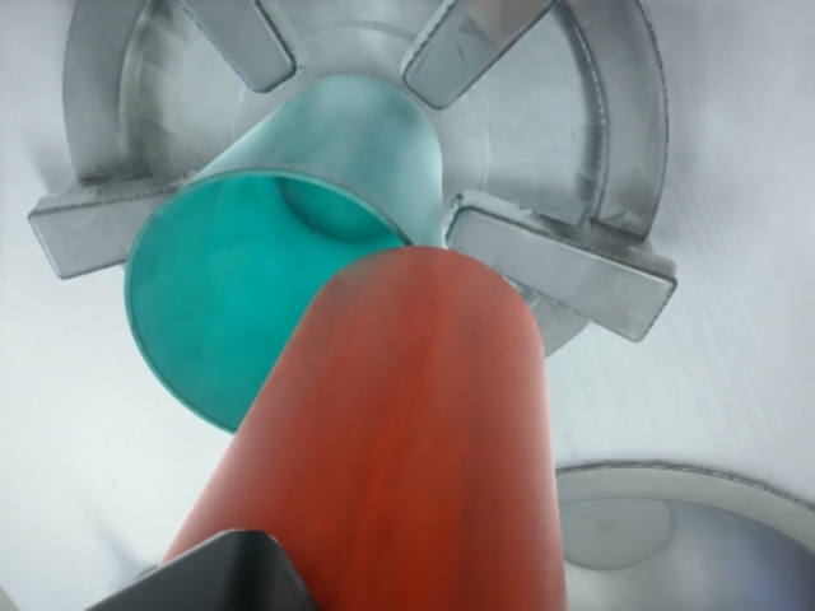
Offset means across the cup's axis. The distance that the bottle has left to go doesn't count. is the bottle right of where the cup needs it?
yes

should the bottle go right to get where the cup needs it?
no

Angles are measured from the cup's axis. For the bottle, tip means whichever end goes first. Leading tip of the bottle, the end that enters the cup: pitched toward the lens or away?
Away
